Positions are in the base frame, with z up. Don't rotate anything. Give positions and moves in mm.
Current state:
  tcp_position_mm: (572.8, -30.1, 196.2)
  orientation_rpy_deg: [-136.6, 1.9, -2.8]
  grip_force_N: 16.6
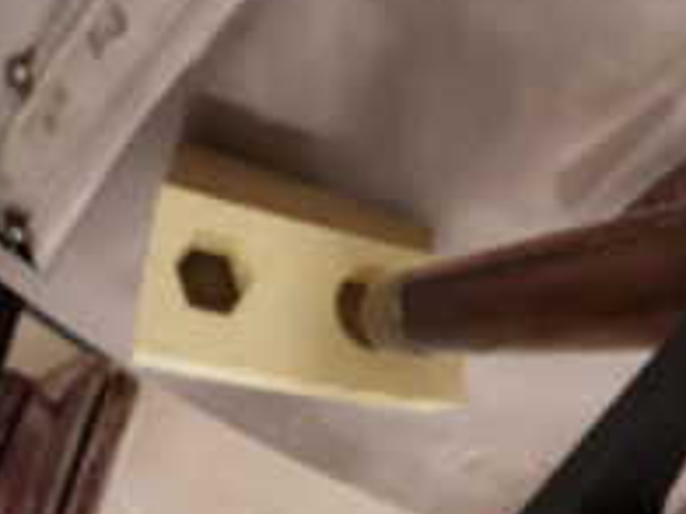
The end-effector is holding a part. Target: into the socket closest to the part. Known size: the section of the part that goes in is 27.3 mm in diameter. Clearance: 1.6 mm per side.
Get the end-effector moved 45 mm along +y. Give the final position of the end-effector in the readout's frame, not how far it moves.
(572.8, 14.9, 196.2)
